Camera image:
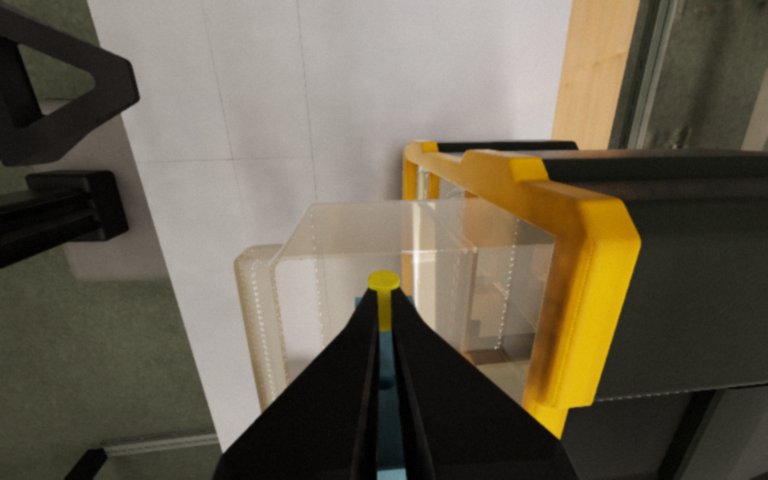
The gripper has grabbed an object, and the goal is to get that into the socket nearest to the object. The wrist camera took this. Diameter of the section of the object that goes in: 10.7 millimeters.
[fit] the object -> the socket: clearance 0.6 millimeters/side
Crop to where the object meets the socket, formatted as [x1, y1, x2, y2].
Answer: [310, 250, 480, 420]
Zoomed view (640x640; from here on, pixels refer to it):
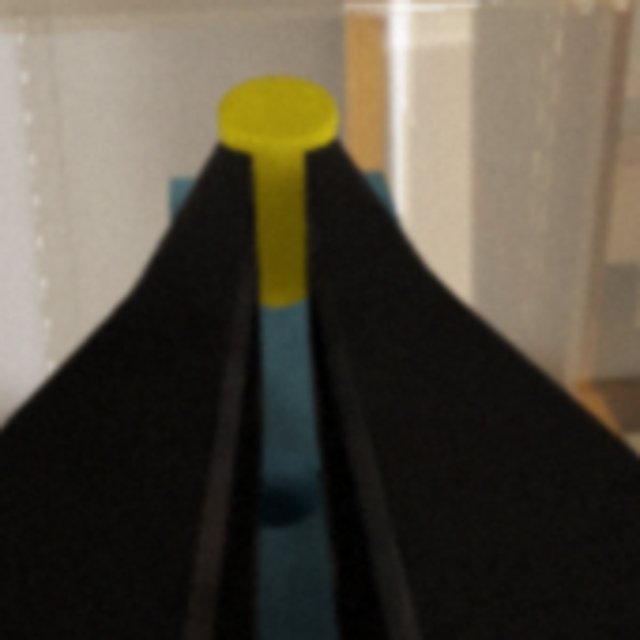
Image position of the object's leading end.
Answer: [276, 293]
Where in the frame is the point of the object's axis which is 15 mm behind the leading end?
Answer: [277, 181]
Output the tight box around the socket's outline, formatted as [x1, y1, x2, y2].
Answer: [220, 447, 323, 528]
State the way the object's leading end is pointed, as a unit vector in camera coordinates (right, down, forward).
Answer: [-0.01, 0.88, 0.47]
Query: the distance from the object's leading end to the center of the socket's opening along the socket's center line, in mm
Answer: 25.6
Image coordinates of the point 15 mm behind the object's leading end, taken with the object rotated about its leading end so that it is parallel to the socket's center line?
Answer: [279, 170]
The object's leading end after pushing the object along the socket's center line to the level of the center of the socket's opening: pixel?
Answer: [271, 482]
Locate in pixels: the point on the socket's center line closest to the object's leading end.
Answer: [276, 296]
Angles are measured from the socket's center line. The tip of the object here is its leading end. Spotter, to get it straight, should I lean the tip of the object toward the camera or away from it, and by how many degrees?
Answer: Toward the camera, 8°
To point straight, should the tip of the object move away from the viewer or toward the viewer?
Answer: toward
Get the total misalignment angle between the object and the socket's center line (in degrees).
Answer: 8
